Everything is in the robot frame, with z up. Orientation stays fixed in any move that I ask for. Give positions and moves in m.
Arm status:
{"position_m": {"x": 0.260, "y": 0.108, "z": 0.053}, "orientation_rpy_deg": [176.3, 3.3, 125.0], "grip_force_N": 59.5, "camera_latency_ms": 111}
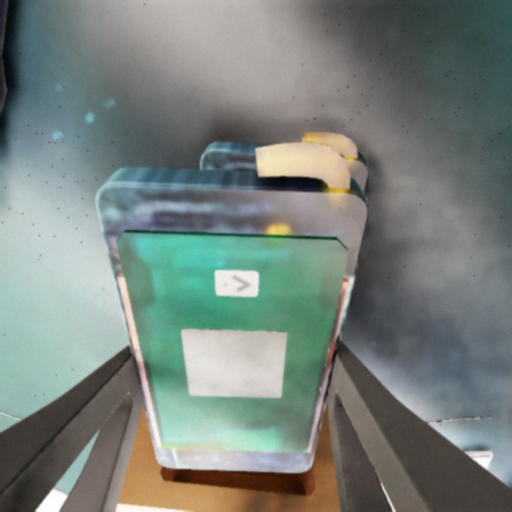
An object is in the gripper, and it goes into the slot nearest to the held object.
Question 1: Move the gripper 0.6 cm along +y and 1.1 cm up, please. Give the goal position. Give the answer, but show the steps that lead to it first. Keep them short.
Now at {"x": 0.260, "y": 0.108, "z": 0.053}
Move by {"x": 0.000, "y": 0.006, "z": 0.011}
x: 0.260 + 0.000 = 0.260
y: 0.108 + 0.006 = 0.114
z: 0.053 + 0.011 = 0.064
Final answer: {"x": 0.260, "y": 0.114, "z": 0.064}
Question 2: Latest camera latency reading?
111 ms
